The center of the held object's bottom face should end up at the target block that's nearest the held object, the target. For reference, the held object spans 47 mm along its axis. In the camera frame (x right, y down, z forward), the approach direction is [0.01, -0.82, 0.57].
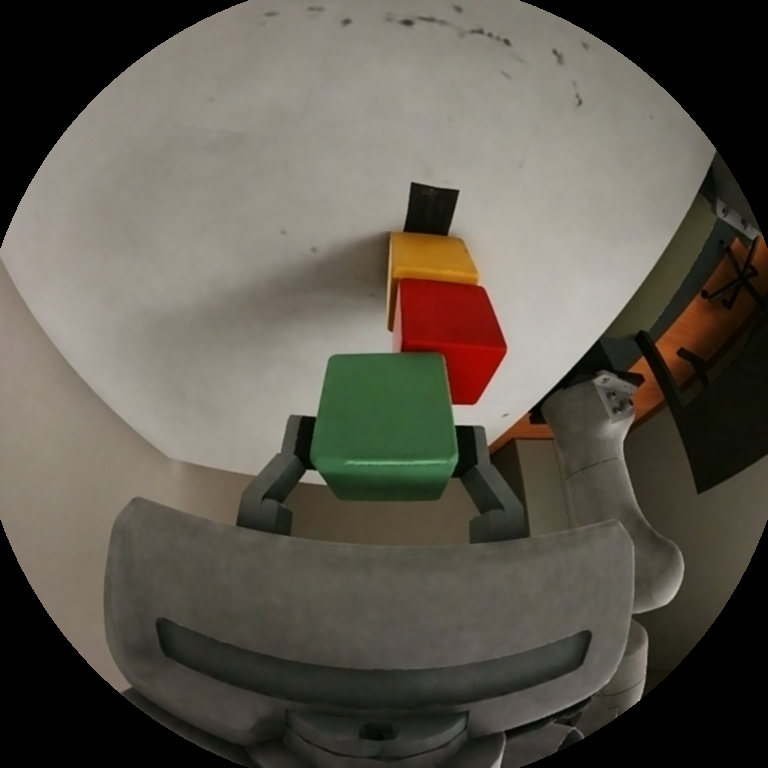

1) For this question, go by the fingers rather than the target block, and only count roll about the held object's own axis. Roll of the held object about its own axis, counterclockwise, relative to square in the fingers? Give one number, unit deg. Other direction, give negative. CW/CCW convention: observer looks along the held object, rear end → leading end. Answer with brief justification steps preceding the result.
Across its leading end, its midline runs from (338, 388) to (438, 386)
Square in the fingers, that would run from (337, 384) to (437, 390)
So it's rolled about 7° counterclockwise
So: 7
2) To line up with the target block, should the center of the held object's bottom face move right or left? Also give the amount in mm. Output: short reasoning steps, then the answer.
Leading end at (388, 387), target block at (446, 379)
Gap along the axis ≈ 2.3 mm
Pushed straight on, it lands at (388, 383)
Its miss has a component of 58.3 px left
Scale that way ≈ 2.14 px/mm
Offset = 58.3 / 2.14 = 27.2 mm
So: 27.2 mm right
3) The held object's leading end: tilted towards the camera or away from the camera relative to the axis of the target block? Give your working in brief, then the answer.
If it were straight, the held object would be seen about 56° from end-on
It's seen about 52° from end-on
Its rear end leans 56 - 52 = 4° towards the camera, so its leading end points away from the camera
So: away
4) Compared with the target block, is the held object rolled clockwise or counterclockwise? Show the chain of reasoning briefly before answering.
Across its leading end, its midline runs from (338, 388) to (438, 386)
Matched to the target block, that would run from (337, 384) to (437, 390)
So it's rolled about 6° counterclockwise
So: counterclockwise
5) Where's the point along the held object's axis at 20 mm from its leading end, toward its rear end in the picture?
(387, 424)
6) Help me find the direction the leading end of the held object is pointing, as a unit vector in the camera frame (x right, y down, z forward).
[0.02, -0.78, 0.63]
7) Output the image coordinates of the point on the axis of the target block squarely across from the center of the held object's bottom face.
(446, 383)
